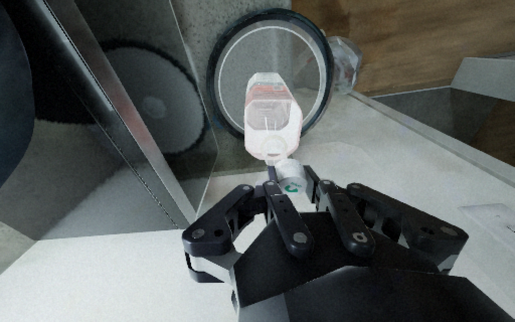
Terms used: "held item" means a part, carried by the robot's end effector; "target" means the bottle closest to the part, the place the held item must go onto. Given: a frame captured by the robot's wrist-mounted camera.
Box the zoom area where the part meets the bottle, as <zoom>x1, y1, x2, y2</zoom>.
<zoom>230, 120, 340, 230</zoom>
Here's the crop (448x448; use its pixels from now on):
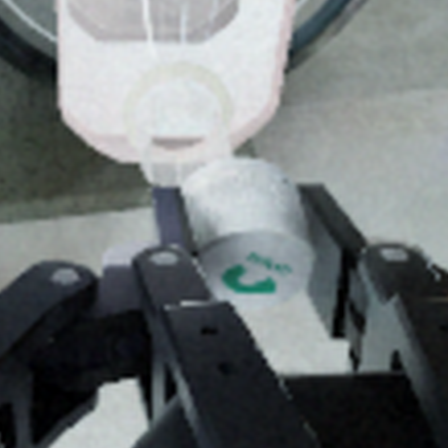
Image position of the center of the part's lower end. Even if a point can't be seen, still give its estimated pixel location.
(233, 202)
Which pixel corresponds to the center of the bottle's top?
(185, 155)
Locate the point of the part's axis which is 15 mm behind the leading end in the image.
(242, 247)
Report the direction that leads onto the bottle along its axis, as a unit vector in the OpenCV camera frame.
[0.00, -0.58, 0.81]
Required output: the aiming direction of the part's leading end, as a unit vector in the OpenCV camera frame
[0.00, -0.67, 0.74]
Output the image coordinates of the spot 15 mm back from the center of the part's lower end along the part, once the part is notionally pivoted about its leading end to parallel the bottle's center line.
(242, 242)
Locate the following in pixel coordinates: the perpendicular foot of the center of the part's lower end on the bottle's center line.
(189, 185)
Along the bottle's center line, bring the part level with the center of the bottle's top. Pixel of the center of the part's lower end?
(226, 172)
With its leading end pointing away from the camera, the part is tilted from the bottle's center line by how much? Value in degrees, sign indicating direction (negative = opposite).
-6
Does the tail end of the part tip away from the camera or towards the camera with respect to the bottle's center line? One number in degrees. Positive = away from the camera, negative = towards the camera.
6
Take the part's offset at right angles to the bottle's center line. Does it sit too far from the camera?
Yes.
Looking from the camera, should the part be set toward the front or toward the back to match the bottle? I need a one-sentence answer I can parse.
It should be set toward the front.
